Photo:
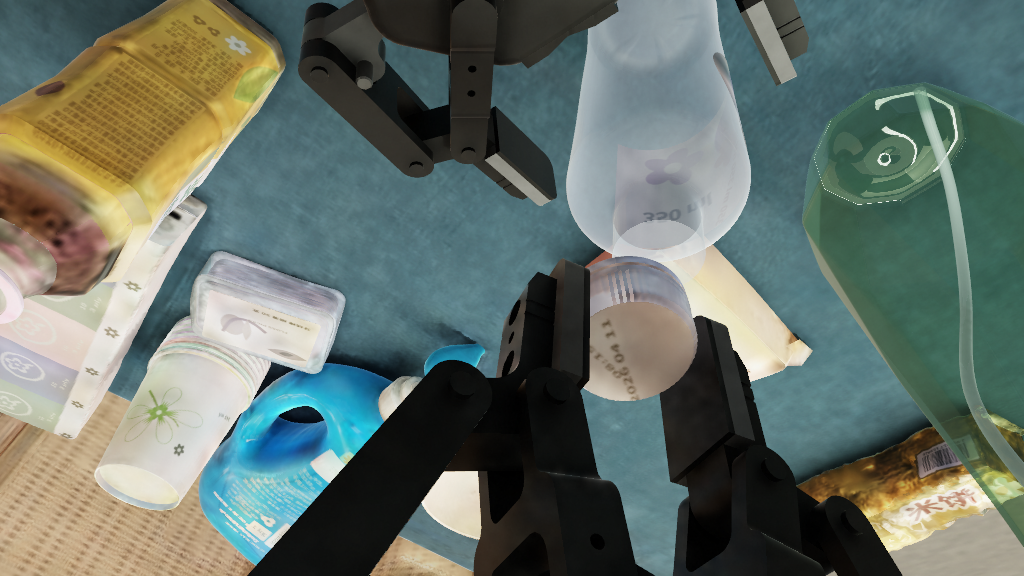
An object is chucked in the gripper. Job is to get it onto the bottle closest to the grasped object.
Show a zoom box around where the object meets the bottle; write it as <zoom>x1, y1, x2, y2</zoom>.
<zoom>480, 160, 780, 460</zoom>
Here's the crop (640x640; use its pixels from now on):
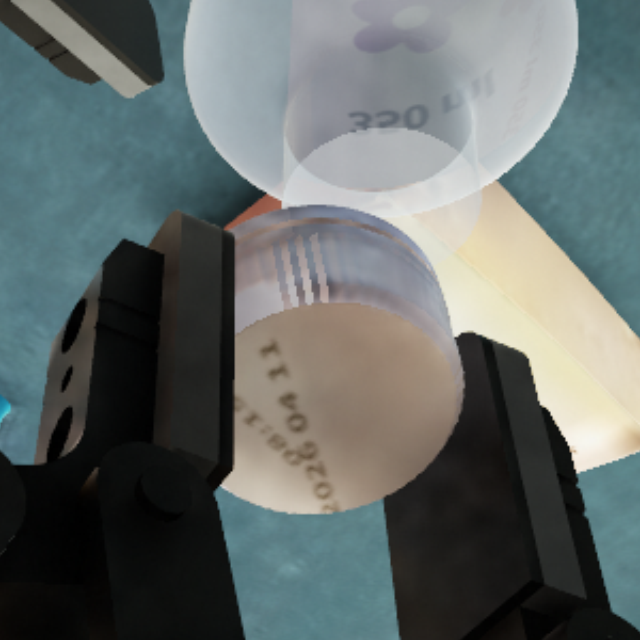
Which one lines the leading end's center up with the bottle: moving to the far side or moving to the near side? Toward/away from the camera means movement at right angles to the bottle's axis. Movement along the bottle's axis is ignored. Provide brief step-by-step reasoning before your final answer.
Leading end at (304, 322), bottle at (380, 206)
Gap along the axis ≈ 18.8 mm
Pushed straight on, it lands at (302, 223)
Its miss has a component of 12.5 px to the far side
Scale that way ≈ 5.97 px/mm
Offset = 12.5 / 5.97 = 2.1 mm
Final answer: near side
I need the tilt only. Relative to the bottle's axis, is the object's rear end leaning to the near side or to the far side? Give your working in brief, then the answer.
If it were straight, the object would be seen about 44° from end-on
It's seen about 35° from end-on
Its rear end leans 44 - 35 = 9° to the near side, so its leading end points to the far side
Final answer: near side
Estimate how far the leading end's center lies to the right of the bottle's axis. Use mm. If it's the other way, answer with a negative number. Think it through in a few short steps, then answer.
Leading end at (304, 322), bottle at (380, 206)
Gap along the axis ≈ 18.8 mm
Pushed straight on, it lands at (302, 223)
Its miss has a component of 78.3 px left
Scale that way ≈ 7.86 px/mm
Offset = 78.3 / 7.86 = 10.0 mm
Final answer: -10.0
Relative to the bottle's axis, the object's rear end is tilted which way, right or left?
right
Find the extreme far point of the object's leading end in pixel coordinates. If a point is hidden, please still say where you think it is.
(314, 428)
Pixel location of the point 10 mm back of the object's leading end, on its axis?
(316, 371)
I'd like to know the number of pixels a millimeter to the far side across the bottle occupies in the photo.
6.0
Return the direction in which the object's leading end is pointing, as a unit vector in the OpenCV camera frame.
[0.00, -0.53, 0.85]
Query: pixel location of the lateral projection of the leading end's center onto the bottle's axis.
(388, 306)
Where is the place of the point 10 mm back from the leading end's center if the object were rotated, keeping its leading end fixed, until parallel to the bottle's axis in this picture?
(305, 382)
